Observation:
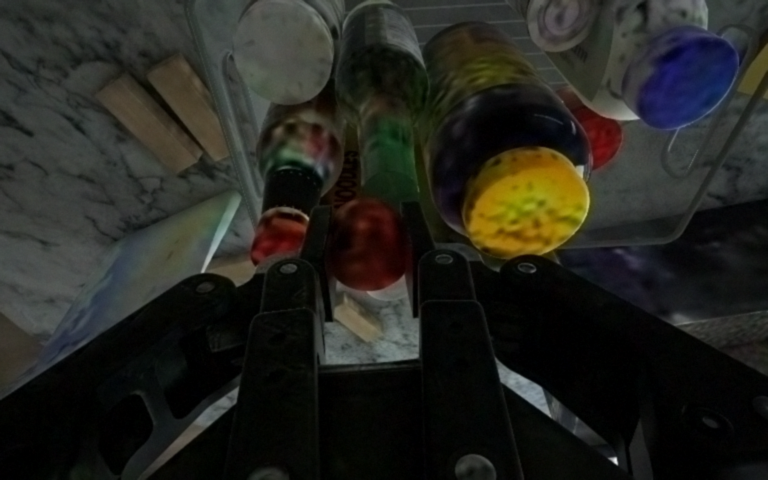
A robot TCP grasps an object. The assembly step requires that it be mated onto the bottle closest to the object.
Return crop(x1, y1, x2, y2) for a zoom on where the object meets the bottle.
crop(260, 140, 450, 330)
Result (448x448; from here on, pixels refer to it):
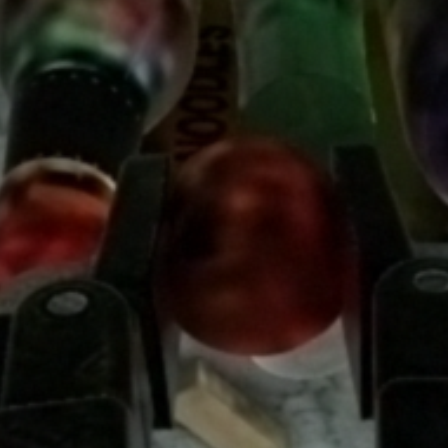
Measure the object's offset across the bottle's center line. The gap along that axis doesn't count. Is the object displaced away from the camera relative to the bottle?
Yes
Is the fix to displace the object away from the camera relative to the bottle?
No
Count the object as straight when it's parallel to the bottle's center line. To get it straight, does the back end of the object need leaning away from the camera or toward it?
Away from the camera
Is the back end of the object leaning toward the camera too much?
Yes
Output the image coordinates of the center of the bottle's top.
(307, 131)
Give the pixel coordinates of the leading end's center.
(252, 209)
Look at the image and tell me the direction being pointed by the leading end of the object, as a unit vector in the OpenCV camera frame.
[-0.05, -0.60, 0.80]
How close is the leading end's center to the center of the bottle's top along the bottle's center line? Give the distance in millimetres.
16 mm
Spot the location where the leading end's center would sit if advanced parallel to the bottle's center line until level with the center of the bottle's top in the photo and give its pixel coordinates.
(251, 140)
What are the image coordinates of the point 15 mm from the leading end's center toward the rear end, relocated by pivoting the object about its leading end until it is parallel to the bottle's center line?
(253, 282)
